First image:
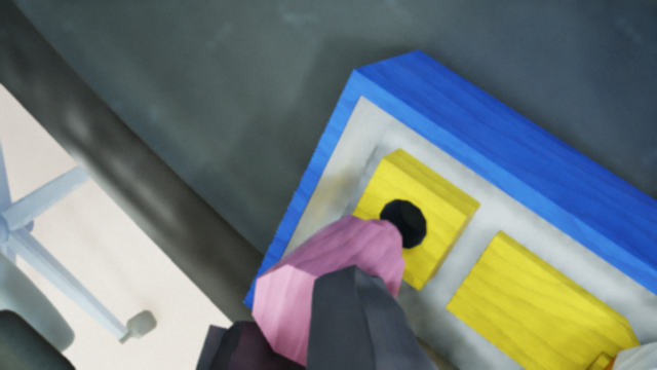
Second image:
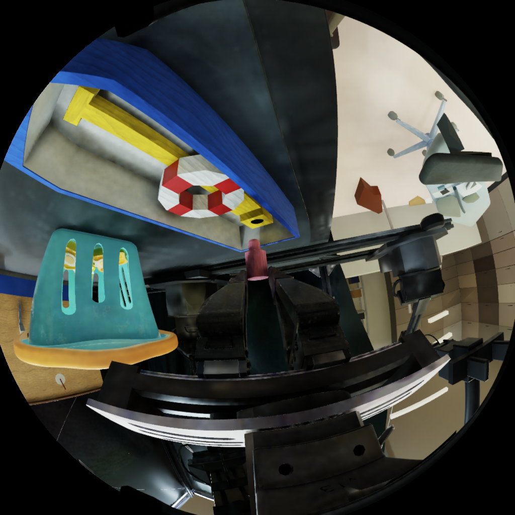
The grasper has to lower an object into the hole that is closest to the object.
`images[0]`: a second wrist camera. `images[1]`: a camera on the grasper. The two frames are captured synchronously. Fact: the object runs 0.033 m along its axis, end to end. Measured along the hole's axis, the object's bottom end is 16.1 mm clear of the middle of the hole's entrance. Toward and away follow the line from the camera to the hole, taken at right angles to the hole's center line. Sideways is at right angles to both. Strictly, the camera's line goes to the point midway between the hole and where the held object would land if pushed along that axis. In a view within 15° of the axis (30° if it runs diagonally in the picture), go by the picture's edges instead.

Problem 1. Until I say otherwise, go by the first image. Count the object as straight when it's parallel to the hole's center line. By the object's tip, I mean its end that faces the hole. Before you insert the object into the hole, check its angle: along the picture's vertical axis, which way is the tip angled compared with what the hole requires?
Up

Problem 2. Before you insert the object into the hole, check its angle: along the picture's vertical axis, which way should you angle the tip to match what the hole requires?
Down

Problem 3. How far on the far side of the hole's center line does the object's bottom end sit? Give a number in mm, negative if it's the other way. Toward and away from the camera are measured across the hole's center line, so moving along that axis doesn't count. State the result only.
-5

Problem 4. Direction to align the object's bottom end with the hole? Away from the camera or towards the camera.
away

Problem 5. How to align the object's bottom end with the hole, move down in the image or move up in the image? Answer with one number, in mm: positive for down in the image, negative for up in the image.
0

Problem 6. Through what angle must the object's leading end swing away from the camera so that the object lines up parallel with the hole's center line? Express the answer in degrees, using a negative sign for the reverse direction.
-0.1
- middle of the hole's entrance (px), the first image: (400, 225)
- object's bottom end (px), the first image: (384, 237)
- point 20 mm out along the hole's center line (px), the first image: (357, 259)
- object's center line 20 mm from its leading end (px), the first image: (336, 282)
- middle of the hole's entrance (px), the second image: (257, 222)
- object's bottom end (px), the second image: (253, 240)
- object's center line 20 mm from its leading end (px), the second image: (256, 263)
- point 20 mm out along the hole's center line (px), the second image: (260, 243)
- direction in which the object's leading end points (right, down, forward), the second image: [-0.11, -0.96, 0.27]
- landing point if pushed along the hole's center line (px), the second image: (251, 223)
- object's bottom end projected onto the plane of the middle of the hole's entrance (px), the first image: (417, 212)
